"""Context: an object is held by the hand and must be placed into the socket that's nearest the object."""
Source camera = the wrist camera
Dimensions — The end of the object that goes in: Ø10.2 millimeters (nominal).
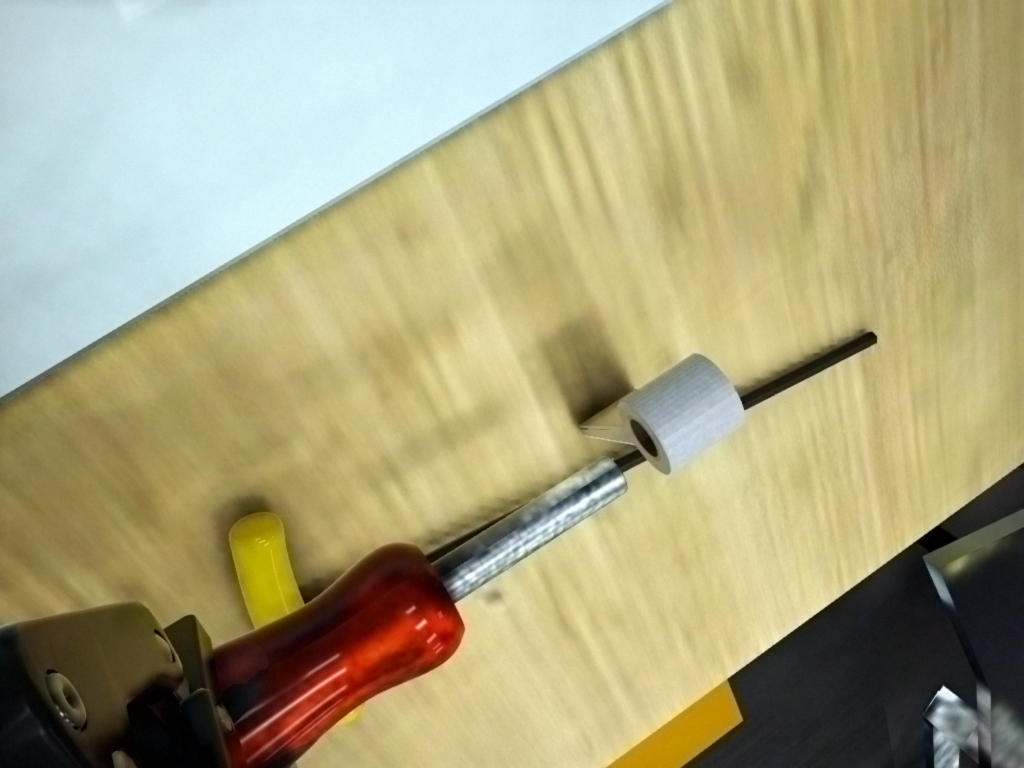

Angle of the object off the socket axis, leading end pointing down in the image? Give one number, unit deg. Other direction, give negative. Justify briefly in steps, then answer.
Leading end at [614, 473]
50 mm back along its center line: [437, 586]
If it were straight, that would be at [438, 591]
The difference has a component of 5.0 px up in the image
At about 4.46 px/mm, that's 5.0 / 4.46 = 1.1 mm
Its back end leans asin(1.1 / 50) = 1° that way, so its leading end points down in the image
Answer: 1
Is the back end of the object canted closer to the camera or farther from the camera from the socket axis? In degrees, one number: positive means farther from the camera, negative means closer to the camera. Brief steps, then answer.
If it were straight, the object would be seen about 78° from end-on
It's seen about 70° from end-on
Its back end leans 78 - 70 = 8° closer to the camera, so its leading end points farther from the camera
Answer: -8
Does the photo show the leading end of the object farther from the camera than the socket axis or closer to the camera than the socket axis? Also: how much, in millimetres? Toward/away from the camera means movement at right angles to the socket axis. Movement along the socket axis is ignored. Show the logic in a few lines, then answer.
Leading end at [614, 473], socket at [643, 438]
Gap along the axis ≈ 10.9 mm
Pushed straight in, it lands at [651, 449]
Its miss has a component of 0.2 px closer to the camera
Scale that way ≈ 1.07 px/mm
Offset = 0.2 / 1.07 = 0.2 mm
Answer: Closer, 0.2 mm
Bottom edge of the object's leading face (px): [626, 491]
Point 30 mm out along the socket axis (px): [541, 505]
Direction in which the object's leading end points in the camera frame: [0.83, -0.47, 0.29]
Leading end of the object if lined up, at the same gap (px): [607, 462]
